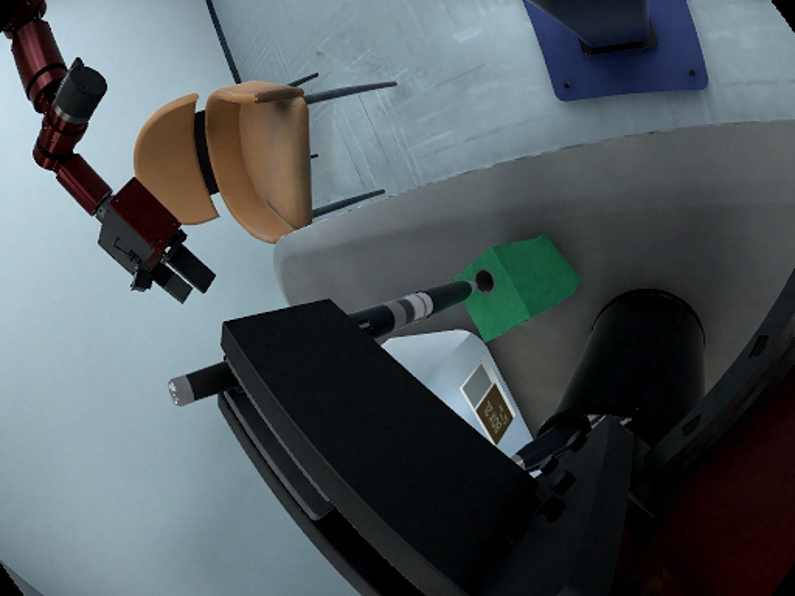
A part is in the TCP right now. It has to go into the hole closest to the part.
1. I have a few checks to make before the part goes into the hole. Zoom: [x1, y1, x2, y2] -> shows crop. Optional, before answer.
[350, 210, 510, 370]
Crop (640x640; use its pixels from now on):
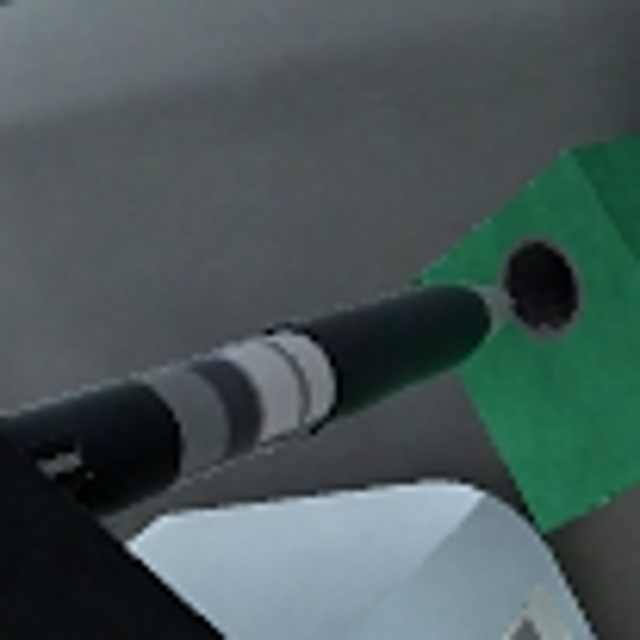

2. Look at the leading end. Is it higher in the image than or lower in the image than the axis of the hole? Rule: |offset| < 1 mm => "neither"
neither

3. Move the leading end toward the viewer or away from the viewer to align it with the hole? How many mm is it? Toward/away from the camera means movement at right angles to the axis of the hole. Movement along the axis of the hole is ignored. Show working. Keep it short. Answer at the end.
Leading end at (504, 302), hole at (540, 287)
Gap along the axis ≈ 2.0 mm
Pushed straight in, it lands at (514, 299)
Its miss has a component of 28.4 px away from the viewer
Scale that way ≈ 5.86 px/mm
Offset = 28.4 / 5.86 = 4.8 mm
So: Toward, 4.8 mm

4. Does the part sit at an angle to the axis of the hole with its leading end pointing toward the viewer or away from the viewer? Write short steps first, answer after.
If it were straight, the part would be seen about 42° from end-on
It's seen about 25° from end-on
Its back end leans 42 - 25 = 17° toward the viewer, so its leading end points away from the viewer
So: Away

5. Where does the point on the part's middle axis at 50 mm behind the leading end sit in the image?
(302, 377)

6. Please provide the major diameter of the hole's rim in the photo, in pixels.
91 px

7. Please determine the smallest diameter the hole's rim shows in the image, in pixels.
68 px

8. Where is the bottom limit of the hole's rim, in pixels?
(553, 332)

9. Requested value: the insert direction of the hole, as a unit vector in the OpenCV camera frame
[0.79, -0.22, 0.57]

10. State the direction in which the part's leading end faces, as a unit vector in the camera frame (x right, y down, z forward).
[0.59, -0.18, 0.79]

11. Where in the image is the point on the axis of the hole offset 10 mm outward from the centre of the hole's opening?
(490, 303)

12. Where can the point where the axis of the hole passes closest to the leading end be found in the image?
(530, 290)

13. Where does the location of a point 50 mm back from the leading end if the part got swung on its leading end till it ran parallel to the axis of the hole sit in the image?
(197, 396)
